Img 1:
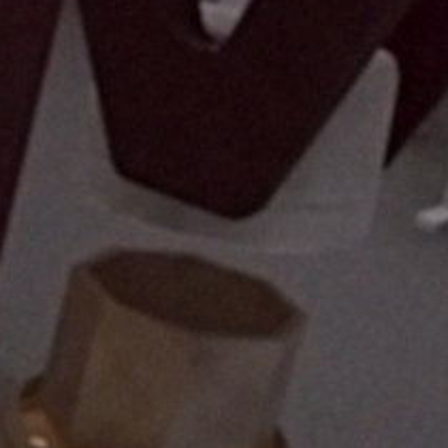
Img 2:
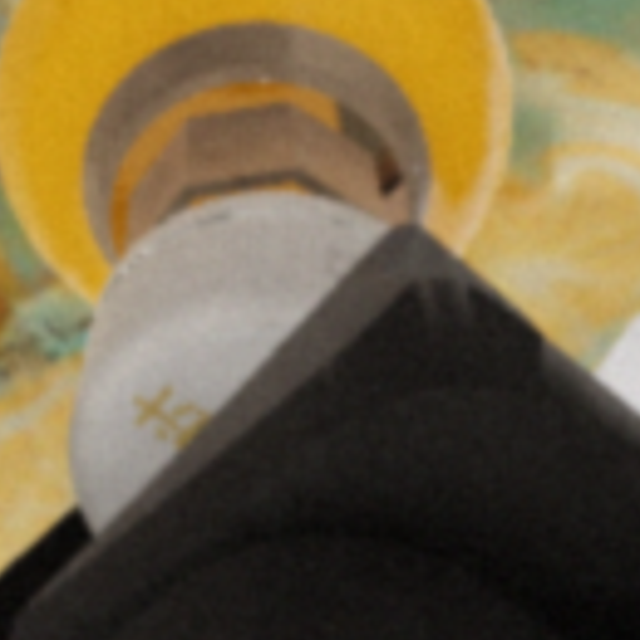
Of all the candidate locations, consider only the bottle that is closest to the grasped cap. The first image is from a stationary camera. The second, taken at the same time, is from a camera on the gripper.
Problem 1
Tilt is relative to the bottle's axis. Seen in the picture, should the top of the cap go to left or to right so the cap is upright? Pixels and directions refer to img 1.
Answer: right
